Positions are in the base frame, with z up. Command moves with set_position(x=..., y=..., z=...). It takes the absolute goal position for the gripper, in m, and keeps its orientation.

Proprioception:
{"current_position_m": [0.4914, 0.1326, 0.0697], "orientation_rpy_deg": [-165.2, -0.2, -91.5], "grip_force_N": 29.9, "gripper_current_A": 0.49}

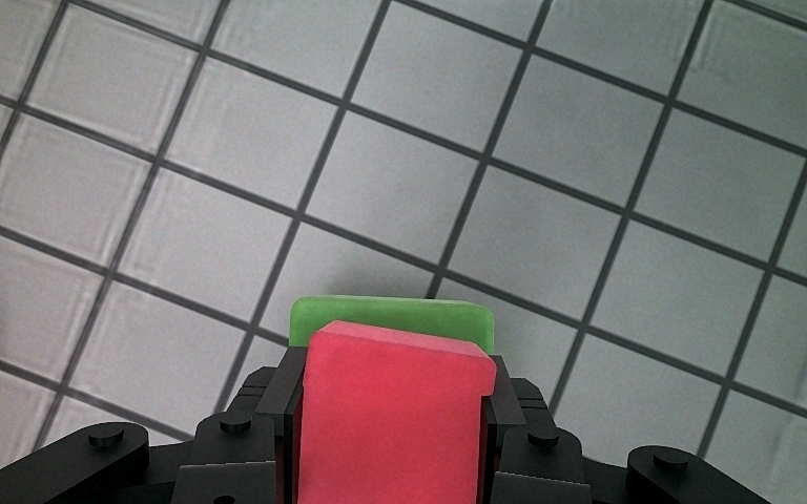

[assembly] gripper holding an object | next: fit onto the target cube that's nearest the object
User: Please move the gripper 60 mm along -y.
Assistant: set_position(x=0.4914, y=0.0726, z=0.0697)
